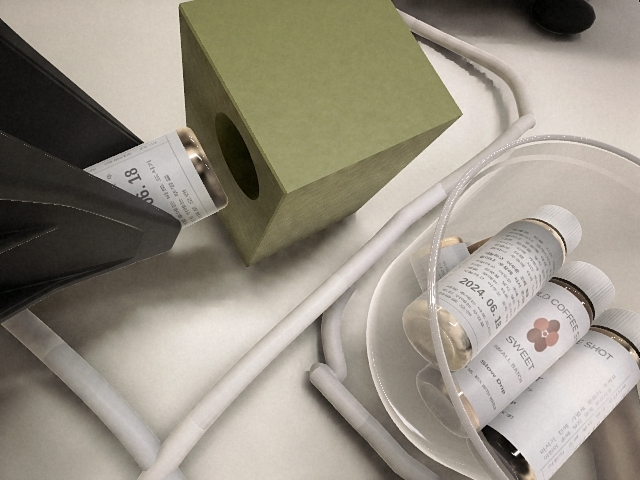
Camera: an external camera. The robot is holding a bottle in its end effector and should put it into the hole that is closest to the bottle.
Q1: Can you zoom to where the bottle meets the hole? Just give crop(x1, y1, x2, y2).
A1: crop(110, 80, 300, 270)
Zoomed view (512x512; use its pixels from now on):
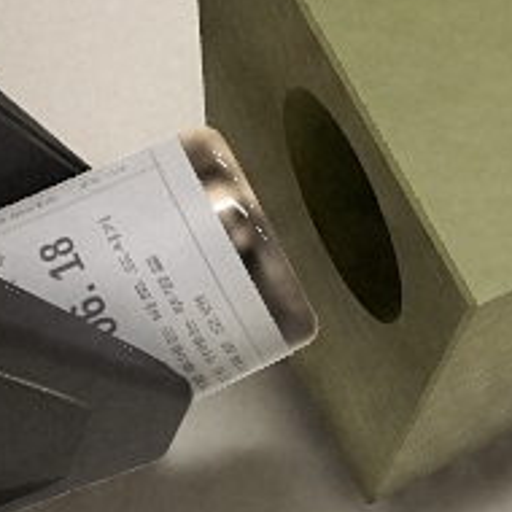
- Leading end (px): (271, 230)
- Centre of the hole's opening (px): (340, 210)
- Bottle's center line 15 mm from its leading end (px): (131, 294)
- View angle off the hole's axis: 74°
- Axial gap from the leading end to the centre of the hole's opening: 6.2 mm
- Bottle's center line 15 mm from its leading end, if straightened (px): (126, 286)
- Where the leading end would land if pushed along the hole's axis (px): (327, 209)

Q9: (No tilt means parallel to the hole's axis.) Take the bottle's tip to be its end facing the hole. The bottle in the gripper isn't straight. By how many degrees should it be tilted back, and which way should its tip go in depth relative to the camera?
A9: 11°, tip away from the camera

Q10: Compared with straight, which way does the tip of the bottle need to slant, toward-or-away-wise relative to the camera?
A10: Away from the camera

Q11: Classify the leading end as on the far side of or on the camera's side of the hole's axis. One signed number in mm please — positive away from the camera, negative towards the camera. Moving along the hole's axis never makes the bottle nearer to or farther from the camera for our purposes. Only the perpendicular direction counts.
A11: 4.6
